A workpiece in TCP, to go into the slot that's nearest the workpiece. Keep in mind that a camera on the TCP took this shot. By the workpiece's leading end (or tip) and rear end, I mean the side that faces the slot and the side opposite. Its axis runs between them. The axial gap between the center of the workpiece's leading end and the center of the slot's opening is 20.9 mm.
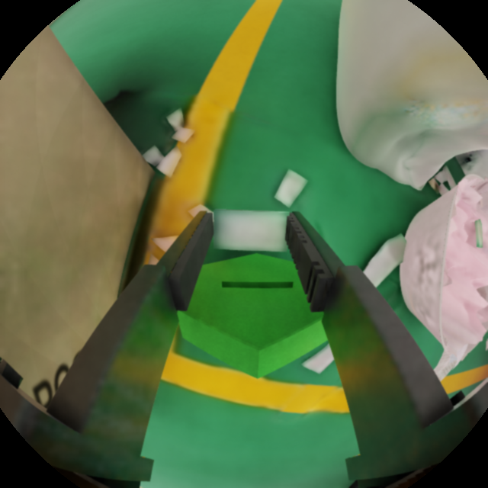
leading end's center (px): (249, 250)
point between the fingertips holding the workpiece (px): (249, 223)
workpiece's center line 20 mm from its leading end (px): (249, 211)
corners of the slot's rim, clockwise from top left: (221, 281), (293, 281), (295, 287), (219, 287)
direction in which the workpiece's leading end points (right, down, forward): [0.01, 0.93, 0.36]
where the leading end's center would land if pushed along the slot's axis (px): (249, 285)
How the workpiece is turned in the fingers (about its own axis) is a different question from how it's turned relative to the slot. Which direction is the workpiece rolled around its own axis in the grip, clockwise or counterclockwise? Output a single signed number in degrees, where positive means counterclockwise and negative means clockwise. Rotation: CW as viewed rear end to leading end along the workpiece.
-11
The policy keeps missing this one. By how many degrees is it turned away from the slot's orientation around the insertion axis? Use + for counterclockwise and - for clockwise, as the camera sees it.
-10°
